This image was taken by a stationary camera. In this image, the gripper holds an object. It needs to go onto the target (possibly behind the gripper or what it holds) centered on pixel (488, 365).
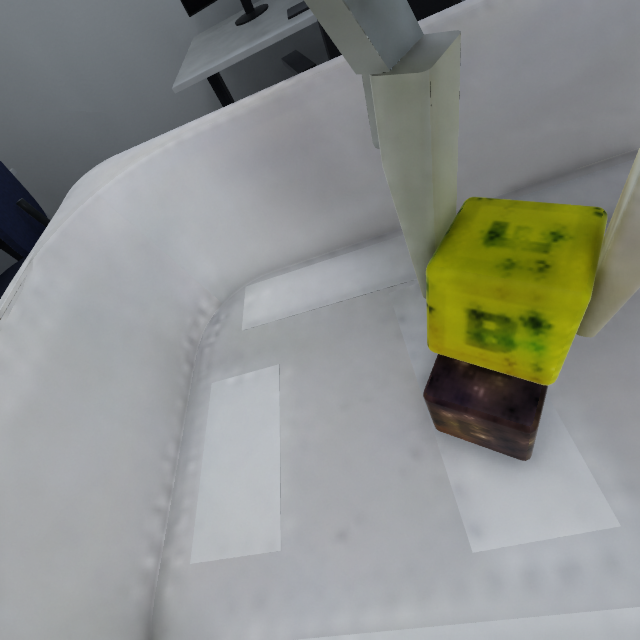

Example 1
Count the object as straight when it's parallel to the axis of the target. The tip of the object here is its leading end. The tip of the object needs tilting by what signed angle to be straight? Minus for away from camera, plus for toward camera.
-9°
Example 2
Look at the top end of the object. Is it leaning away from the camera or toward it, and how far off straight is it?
Away from the camera, 9 degrees
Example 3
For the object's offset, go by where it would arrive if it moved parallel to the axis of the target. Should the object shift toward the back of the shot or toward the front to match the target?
Toward the front
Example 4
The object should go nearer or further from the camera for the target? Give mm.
Nearer, 7.0 mm.
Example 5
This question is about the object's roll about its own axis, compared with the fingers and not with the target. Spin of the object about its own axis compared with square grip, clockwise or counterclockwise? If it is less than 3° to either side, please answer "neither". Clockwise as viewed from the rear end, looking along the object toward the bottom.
neither
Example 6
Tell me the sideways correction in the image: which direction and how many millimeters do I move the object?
Left, 3.7 mm
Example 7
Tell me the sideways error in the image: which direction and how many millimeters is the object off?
Right, 3.7 mm
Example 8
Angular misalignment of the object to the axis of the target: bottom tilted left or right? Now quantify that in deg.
Left, 7°
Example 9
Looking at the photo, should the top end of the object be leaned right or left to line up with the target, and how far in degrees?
Left, 7°
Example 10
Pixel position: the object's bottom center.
[499, 328]
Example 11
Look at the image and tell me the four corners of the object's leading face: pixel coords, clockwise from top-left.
[460, 282], [572, 304], [551, 391], [426, 353]
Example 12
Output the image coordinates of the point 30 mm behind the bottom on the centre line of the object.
[513, 255]
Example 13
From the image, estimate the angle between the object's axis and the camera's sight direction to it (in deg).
42°
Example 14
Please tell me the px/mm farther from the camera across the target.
2.6
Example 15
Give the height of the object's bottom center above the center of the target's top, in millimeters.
12.6 mm
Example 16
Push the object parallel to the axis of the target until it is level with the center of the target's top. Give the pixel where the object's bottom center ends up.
[499, 348]
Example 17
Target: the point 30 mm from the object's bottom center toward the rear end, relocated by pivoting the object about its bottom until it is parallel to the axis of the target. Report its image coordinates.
[499, 267]
